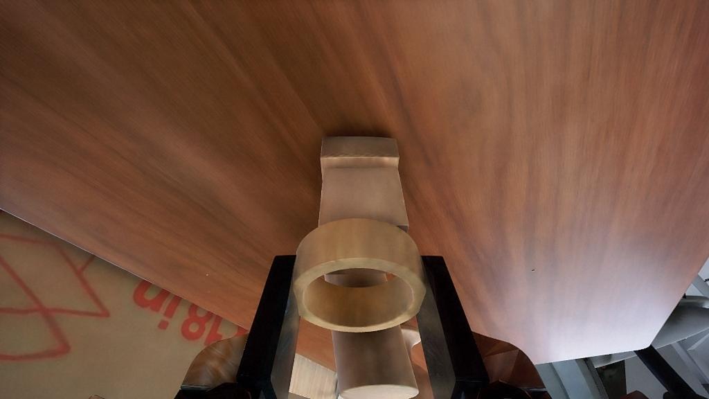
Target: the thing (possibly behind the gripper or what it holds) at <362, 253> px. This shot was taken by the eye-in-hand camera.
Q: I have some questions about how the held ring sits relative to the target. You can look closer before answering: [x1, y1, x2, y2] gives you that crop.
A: [250, 180, 430, 360]
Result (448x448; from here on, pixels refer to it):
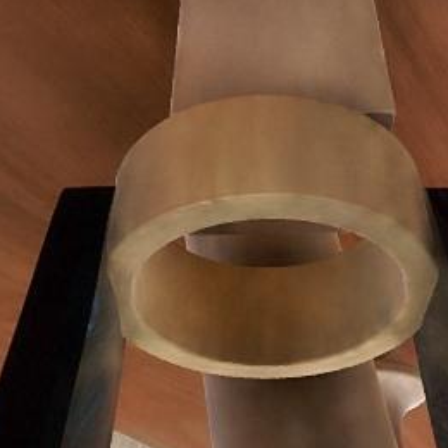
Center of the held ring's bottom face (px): (267, 197)
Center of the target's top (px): (280, 181)
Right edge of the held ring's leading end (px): (418, 193)
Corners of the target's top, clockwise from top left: (166, 116), (397, 112), (372, 234), (185, 237)
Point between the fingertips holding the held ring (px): (268, 232)
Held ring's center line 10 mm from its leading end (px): (268, 263)
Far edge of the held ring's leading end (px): (271, 279)
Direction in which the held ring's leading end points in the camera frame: [-0.01, -0.66, 0.76]
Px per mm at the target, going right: 7.3
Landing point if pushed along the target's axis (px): (266, 182)
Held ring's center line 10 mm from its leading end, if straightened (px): (269, 266)
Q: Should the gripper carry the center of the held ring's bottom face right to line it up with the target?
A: Yes
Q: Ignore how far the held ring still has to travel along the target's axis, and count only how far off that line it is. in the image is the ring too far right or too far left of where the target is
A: too far left
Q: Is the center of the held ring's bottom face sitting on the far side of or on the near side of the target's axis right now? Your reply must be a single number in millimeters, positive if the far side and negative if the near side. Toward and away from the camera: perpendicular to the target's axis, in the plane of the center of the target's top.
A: 0.1
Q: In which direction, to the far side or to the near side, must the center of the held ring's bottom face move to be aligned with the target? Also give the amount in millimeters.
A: 0.1 mm to the near side
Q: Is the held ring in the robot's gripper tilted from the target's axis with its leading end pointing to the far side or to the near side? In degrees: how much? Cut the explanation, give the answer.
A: 4° to the far side
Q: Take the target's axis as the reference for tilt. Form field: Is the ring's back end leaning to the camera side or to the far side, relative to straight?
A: The back end leans 4° to the camera side.
